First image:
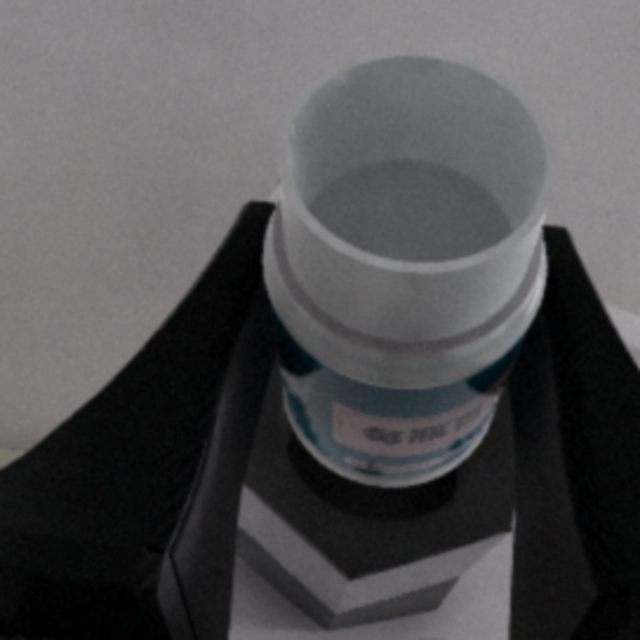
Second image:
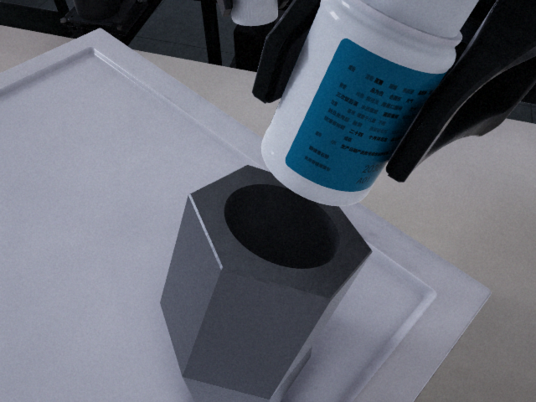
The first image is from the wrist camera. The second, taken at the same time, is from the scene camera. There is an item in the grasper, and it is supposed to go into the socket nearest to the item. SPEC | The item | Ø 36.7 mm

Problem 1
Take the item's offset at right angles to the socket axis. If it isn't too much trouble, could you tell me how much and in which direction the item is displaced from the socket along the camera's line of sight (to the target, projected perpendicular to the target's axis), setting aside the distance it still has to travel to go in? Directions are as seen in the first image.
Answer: 2.6 mm toward the camera
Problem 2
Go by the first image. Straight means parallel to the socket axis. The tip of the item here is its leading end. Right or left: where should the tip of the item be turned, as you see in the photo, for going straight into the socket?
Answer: left
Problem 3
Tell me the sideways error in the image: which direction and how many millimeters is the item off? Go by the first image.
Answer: Left, 1.0 mm
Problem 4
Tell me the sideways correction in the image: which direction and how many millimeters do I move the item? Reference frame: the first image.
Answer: Right, 1.0 mm
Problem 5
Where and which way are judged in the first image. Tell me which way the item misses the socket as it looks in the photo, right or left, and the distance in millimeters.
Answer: Left, 1.0 millimeters
